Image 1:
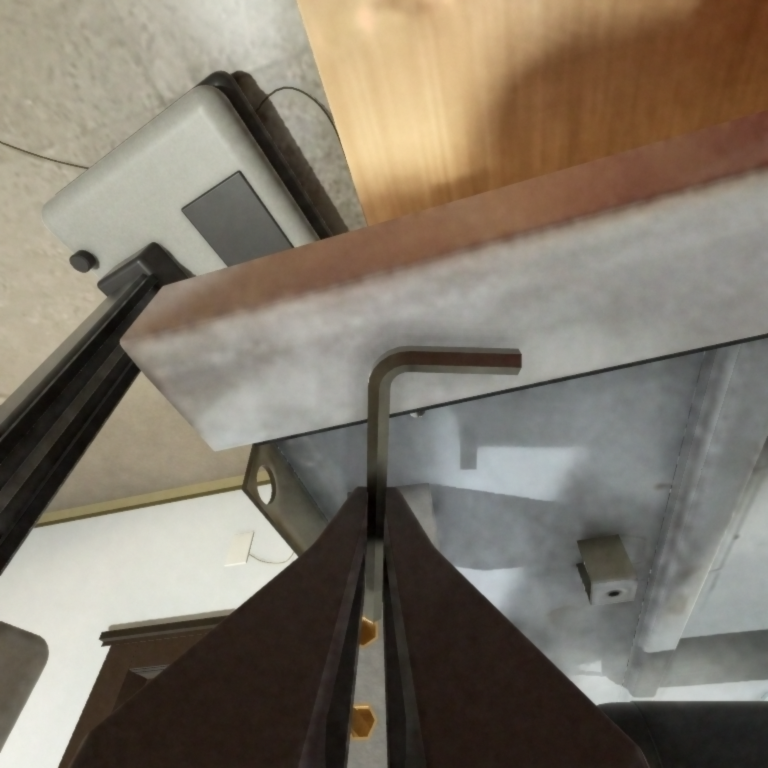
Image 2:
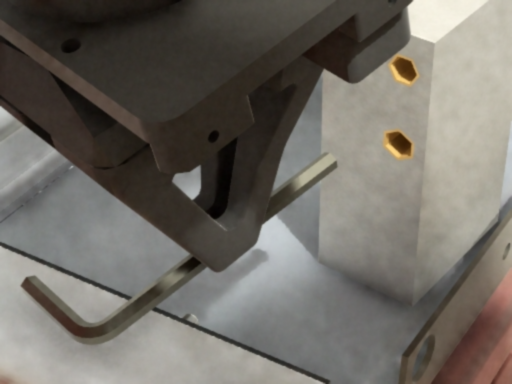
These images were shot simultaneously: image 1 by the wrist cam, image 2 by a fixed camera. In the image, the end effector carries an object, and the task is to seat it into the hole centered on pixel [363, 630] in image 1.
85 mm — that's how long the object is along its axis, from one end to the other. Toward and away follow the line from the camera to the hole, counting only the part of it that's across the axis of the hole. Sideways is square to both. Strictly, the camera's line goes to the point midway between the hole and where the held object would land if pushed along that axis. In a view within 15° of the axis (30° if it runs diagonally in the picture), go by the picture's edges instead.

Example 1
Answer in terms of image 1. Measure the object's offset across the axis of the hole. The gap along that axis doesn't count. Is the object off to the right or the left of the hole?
It's off to the right.

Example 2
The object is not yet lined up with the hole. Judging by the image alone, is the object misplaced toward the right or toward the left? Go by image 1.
Toward the right

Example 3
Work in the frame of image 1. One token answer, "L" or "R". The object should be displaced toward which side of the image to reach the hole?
L

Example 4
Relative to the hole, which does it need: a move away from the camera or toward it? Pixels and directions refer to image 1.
away

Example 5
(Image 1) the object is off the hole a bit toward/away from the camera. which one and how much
toward, 7.3 mm

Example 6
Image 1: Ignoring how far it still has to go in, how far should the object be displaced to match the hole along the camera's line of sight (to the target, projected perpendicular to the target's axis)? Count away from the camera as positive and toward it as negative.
+7.3 mm

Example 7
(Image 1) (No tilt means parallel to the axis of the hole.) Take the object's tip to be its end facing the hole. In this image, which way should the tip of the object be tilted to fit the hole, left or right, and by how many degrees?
Right, 16 degrees

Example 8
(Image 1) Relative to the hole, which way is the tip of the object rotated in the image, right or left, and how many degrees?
Left, 16 degrees

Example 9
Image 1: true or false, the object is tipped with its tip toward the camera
true
